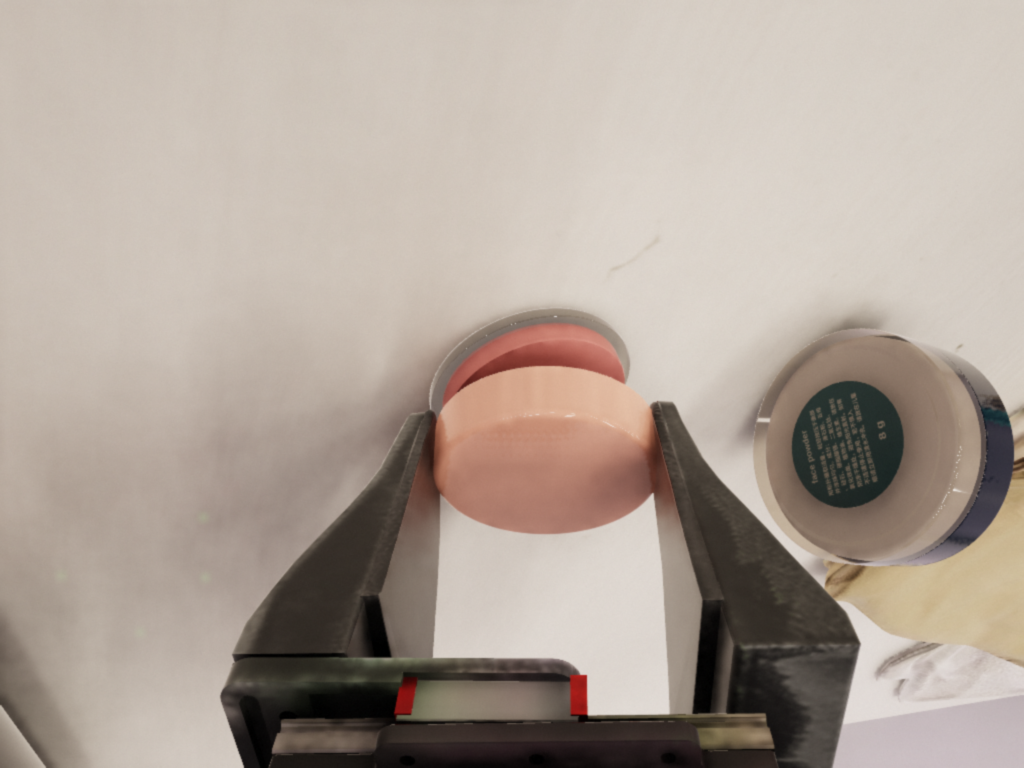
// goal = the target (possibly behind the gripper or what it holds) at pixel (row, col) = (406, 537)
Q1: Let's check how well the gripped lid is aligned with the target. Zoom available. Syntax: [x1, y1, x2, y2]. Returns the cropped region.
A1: [380, 230, 770, 620]
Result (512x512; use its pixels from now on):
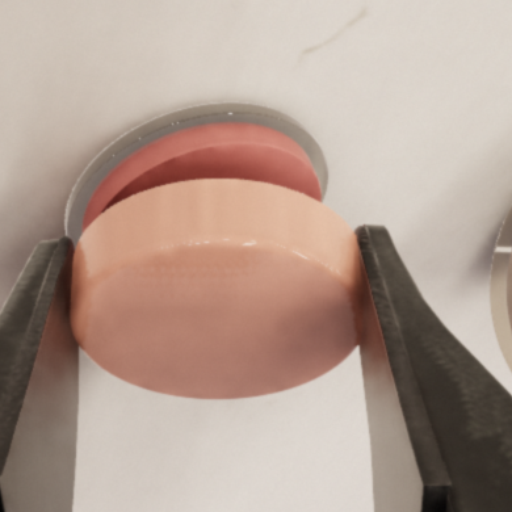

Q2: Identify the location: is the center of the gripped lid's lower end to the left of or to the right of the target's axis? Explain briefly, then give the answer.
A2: Leading end at (217, 270), target at (207, 231)
Gap along the axis ≈ 9.7 mm
Pushed straight on, it lands at (204, 232)
Its miss has a component of 3.7 px to the left
Scale that way ≈ 5.03 px/mm
Offset = 3.7 / 5.03 = 0.7 mm
=> left

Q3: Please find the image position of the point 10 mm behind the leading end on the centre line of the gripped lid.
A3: (218, 314)

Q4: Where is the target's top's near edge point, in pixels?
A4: (180, 154)

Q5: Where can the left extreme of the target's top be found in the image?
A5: (92, 272)

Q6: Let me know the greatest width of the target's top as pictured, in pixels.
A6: 243 px

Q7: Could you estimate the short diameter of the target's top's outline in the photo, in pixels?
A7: 146 px

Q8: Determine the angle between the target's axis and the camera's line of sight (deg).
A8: 53°

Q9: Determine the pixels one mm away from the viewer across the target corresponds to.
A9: 3.0

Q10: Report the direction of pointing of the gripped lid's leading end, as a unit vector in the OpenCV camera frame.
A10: [0.01, -0.78, 0.63]

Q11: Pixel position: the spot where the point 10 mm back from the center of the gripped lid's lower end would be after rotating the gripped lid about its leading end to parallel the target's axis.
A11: (232, 311)
